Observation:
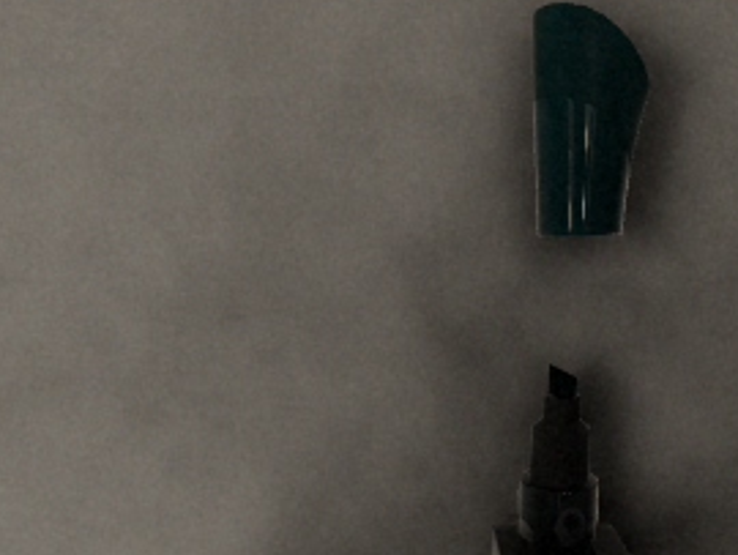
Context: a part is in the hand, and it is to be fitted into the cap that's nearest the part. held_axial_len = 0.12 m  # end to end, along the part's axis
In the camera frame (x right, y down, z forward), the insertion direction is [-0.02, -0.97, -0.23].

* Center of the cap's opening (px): [579, 235]
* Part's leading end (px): [559, 364]
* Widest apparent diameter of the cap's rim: 71 px
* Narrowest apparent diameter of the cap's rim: 1 px
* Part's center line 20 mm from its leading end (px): [555, 459]
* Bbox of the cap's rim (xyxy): [544, 234, 615, 235]
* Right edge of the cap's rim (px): [615, 234]
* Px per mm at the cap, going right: 5.2
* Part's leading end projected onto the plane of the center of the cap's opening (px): [562, 235]
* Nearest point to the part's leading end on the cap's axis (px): [575, 363]
